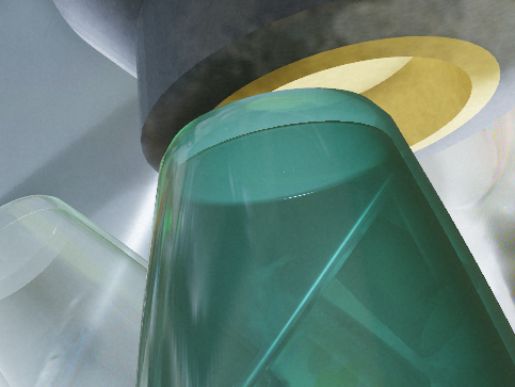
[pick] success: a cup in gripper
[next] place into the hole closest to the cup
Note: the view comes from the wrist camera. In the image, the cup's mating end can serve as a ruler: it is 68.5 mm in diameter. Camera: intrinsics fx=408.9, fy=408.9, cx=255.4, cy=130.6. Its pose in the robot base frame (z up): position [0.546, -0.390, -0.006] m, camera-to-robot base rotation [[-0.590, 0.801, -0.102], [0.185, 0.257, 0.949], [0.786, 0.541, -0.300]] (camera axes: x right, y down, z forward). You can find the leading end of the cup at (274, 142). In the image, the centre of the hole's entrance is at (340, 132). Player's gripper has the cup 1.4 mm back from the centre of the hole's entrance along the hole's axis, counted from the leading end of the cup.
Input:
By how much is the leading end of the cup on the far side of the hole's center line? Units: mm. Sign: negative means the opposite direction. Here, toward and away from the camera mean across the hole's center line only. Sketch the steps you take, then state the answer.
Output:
Leading end at (274, 142), hole at (340, 132)
Gap along the axis ≈ 1.4 mm
Pushed straight in, it lands at (273, 137)
Its miss has a component of 11.0 px towards the camera
Scale that way ≈ 1.44 px/mm
Offset = 11.0 / 1.44 = 7.6 mm
So: -7.6
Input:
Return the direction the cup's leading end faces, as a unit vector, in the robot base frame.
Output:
[-0.66, 0.12, -0.74]
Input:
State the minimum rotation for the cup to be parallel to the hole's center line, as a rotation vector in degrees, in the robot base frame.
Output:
[1, 0, -1]
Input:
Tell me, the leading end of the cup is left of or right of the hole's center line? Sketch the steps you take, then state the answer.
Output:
Leading end at (274, 142), hole at (340, 132)
Gap along the axis ≈ 1.4 mm
Pushed straight in, it lands at (273, 137)
Its miss has a component of 65.7 px left
Scale that way ≈ 3.7 px/mm
Offset = 65.7 / 3.7 = 17.8 mm
So: Left
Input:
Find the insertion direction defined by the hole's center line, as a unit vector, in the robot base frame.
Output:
[-0.66, 0.14, -0.74]
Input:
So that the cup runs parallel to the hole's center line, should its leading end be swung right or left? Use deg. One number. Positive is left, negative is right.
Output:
0
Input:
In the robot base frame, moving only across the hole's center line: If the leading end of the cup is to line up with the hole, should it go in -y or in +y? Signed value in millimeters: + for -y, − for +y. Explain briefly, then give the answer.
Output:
Move right ≈ 17.8 mm, along [-0.75, 0.00, 0.66]
Move away from the camera ≈ 7.7 mm, along [0.10, 0.99, 0.11]
y: 17.8 × 0.0 + 7.7 × 0.99 = 7.6 mm
So: -7.6
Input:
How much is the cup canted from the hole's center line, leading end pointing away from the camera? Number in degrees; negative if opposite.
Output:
-1
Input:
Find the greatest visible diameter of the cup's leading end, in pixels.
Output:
220
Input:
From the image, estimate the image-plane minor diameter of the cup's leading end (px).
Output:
84
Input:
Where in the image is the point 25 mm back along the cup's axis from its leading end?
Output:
(294, 236)
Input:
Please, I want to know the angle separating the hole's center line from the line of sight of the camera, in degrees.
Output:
68
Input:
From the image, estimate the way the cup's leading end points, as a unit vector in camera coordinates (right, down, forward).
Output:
[-0.17, -0.90, 0.41]
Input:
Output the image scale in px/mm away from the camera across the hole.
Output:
1.4
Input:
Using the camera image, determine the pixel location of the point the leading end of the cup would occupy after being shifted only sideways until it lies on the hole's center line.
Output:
(341, 137)
